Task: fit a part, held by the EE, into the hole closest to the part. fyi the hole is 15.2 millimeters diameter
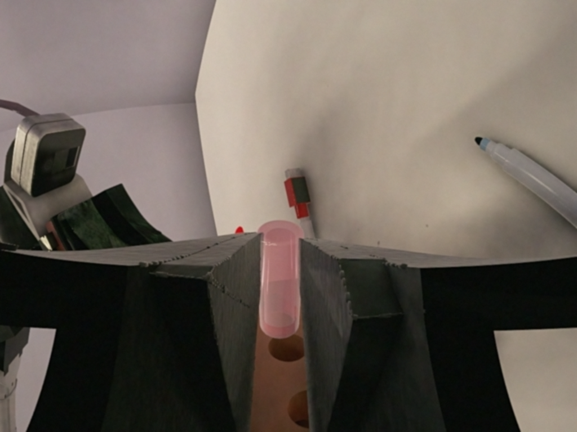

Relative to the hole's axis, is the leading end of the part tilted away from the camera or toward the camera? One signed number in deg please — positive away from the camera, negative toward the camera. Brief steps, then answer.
Leading end at (279, 323)
30 mm back along its center line: (280, 256)
If it were straight, that would be at (280, 249)
The difference has a component of 6.4 px toward the camera
At about 1.64 px/mm, that's 6.4 / 1.64 = 3.9 mm
Its tail end leans asin(3.9 / 30) = 7° that way, so its leading end points away from the camera
=> +7
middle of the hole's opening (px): (287, 347)
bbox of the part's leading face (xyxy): [260, 309, 298, 338]
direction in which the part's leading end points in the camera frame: [-0.03, 0.88, 0.48]
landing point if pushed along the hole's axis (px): (279, 347)
